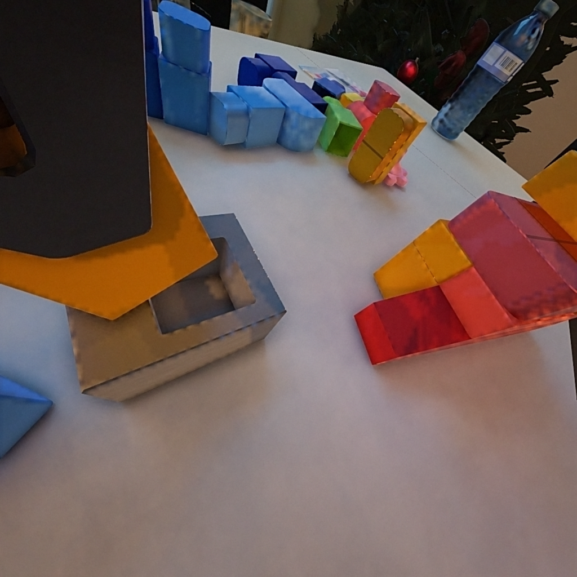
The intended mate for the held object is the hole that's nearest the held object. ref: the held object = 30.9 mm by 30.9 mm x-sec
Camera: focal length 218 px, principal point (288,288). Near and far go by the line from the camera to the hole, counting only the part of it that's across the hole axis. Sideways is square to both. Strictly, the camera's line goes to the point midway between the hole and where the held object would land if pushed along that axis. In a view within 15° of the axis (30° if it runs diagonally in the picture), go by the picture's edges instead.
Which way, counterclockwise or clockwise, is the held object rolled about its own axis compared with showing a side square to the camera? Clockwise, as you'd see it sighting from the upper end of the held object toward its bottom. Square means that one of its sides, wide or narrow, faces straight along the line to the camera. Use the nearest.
clockwise

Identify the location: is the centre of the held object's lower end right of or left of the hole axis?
left

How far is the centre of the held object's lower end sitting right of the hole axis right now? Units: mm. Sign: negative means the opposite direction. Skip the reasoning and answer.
-13.6

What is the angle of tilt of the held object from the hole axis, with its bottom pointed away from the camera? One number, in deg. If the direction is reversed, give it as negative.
3

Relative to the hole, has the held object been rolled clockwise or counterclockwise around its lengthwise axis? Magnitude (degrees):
10° counterclockwise

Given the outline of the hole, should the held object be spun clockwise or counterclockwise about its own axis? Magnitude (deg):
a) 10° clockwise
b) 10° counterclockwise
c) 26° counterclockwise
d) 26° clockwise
a
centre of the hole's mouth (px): (197,277)
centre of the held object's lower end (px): (144,247)
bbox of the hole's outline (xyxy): [132, 236, 257, 335]
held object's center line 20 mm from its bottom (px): (85,192)
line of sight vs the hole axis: 32°
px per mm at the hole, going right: 3.1
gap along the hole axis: 12.5 mm
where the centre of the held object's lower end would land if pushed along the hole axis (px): (151,271)
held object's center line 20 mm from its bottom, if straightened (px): (125,186)
